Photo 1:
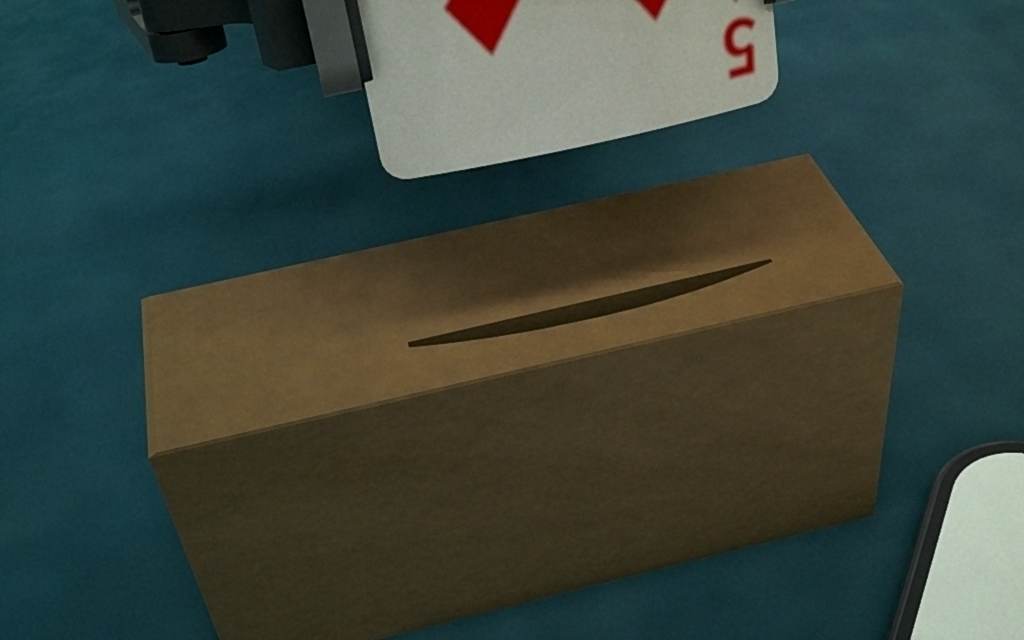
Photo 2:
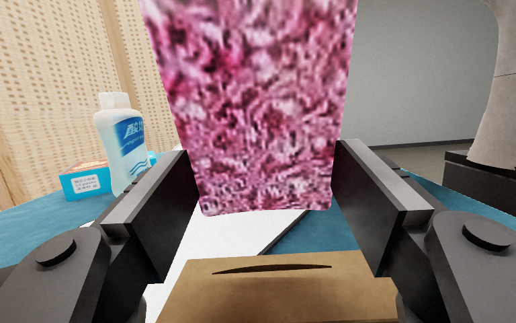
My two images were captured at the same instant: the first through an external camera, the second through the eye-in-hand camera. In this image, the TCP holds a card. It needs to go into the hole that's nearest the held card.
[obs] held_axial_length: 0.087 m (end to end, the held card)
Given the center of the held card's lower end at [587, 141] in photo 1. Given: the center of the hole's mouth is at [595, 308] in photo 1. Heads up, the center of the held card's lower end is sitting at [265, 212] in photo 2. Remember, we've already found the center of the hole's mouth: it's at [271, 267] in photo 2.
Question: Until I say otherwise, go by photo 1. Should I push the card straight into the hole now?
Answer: No. Tilt the card's tail end 4.1° right and 15.9° towards the camera, pivoting on its lower end. Then push it straight in.

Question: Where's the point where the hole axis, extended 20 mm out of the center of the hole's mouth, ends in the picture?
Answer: [588, 200]

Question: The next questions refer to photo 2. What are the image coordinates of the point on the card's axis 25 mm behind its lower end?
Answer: [262, 163]

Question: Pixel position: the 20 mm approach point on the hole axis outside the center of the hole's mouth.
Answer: [268, 230]

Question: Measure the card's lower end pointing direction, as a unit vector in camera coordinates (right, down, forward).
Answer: [0.08, 0.86, 0.50]

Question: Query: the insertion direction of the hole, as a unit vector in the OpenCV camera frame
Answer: [0.08, 0.97, 0.24]

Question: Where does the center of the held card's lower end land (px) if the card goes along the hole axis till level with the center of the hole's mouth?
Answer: [270, 268]

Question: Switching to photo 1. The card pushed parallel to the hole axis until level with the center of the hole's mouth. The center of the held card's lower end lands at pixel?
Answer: [598, 306]
